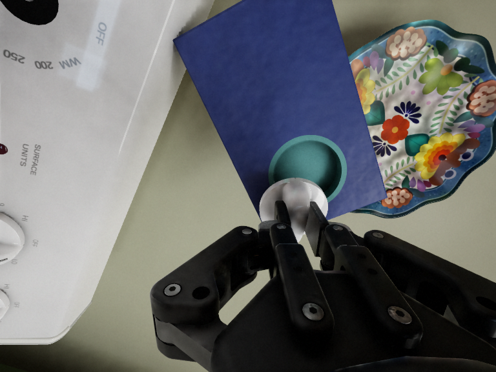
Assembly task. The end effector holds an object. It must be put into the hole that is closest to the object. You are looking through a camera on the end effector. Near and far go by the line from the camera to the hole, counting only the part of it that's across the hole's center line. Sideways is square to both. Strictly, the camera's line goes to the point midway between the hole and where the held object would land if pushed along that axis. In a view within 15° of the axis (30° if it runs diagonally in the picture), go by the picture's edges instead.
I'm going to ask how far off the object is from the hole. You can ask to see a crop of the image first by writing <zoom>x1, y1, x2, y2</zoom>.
<zoom>170, 80, 380, 290</zoom>
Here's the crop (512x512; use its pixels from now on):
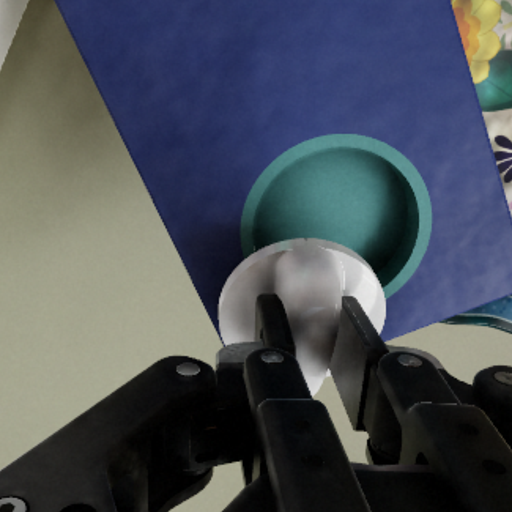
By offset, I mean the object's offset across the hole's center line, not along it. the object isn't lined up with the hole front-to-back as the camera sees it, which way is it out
back, away from the camera
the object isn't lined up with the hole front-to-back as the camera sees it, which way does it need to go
forward, toward the camera
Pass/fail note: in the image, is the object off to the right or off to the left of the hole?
Off to the left
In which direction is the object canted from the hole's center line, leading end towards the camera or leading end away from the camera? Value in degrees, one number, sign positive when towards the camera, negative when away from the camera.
9
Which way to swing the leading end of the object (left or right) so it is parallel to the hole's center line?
Left
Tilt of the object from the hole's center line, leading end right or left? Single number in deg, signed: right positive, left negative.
5
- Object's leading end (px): [298, 309]
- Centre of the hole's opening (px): [335, 230]
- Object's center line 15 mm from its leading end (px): [306, 339]
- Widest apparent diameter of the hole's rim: 170 px
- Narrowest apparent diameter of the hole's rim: 154 px
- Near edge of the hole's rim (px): [298, 158]
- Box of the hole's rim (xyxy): [253, 147, 419, 305]
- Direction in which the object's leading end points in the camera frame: [0.01, -0.50, 0.87]
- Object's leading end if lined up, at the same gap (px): [342, 239]
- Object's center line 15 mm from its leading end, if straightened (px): [307, 331]
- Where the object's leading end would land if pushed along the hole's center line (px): [294, 297]
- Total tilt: 11°
